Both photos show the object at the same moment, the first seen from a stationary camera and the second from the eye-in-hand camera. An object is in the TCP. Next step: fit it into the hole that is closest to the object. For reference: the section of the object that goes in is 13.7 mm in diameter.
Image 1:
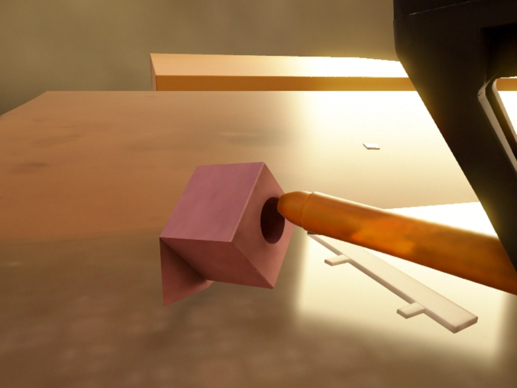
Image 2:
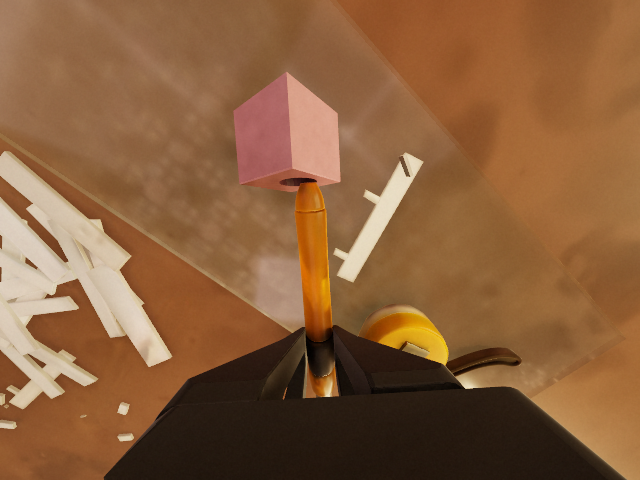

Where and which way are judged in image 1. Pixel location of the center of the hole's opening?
(273, 220)

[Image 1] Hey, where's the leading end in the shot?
(281, 203)

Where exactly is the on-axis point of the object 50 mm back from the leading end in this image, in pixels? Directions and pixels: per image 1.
(428, 243)

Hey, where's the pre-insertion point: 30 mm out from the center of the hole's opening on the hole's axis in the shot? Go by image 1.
(355, 223)

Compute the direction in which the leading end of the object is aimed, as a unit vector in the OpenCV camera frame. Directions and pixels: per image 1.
[-0.85, -0.23, 0.47]

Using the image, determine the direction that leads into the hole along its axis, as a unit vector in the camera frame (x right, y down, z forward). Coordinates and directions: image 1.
[-0.84, 0.01, 0.55]

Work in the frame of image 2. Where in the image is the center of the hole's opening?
(298, 182)

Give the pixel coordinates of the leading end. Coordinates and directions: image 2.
(308, 182)

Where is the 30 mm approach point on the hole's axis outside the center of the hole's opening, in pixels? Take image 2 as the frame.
(302, 250)

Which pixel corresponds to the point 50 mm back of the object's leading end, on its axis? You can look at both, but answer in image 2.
(315, 287)

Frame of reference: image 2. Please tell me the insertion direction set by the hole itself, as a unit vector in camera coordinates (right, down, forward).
[-0.05, -1.00, -0.07]

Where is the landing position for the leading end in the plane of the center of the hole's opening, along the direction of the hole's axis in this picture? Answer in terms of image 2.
(308, 179)

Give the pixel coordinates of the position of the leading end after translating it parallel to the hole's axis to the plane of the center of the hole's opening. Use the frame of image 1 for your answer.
(277, 202)

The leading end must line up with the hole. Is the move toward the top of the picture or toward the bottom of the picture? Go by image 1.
down

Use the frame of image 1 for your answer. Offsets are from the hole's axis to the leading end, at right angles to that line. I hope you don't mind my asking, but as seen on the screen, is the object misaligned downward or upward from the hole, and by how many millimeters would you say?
Upward, 6.2 mm

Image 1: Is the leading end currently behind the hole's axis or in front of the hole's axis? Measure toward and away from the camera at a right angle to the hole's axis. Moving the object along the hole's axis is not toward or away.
behind

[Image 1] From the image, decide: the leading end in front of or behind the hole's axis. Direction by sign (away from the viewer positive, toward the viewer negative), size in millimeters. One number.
2.8

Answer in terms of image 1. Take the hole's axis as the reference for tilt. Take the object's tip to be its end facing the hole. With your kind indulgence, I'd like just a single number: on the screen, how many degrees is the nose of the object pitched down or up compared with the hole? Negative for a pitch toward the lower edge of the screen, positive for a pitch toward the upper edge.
+14°

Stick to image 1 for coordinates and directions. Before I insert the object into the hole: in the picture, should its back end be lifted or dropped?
Lifted

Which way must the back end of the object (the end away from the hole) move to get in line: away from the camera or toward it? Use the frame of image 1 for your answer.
Toward it

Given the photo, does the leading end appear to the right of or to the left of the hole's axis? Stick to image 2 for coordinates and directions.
right

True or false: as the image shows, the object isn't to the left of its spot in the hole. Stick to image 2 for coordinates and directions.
True
